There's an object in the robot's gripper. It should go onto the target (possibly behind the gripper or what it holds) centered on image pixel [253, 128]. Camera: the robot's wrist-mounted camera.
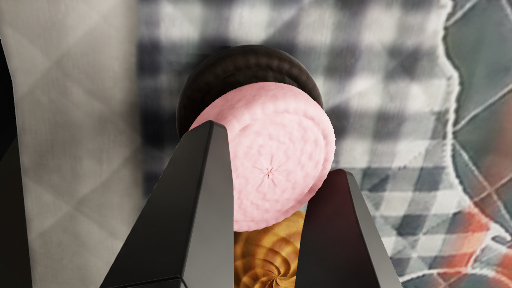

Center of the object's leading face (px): (251, 150)
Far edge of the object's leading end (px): (263, 201)
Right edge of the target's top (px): (324, 106)
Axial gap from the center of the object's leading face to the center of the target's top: 11.1 mm
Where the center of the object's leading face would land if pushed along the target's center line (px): (245, 130)
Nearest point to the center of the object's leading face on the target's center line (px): (259, 147)
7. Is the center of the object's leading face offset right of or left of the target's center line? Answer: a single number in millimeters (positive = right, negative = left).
-2.2
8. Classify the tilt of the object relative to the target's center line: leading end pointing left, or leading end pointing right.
Left
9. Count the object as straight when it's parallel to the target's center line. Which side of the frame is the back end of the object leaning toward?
Right
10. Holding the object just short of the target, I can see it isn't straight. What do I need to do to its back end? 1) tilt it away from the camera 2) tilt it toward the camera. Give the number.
2
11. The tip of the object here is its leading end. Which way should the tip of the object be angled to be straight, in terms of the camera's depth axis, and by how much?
Away from the camera, 10°
